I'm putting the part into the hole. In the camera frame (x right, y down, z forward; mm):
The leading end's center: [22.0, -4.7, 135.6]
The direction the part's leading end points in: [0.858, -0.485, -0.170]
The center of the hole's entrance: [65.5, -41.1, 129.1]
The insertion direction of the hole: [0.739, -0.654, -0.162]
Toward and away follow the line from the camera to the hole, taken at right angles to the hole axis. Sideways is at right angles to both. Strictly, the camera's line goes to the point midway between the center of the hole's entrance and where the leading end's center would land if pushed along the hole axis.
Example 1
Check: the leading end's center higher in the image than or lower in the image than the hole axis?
Higher
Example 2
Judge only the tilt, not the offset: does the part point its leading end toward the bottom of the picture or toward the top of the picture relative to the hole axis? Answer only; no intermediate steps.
Down
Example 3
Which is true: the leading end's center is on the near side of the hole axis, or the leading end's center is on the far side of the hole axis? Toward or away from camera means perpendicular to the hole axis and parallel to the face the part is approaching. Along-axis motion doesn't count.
Near side
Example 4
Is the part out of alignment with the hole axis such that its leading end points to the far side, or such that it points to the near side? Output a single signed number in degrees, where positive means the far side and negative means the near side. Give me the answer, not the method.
0
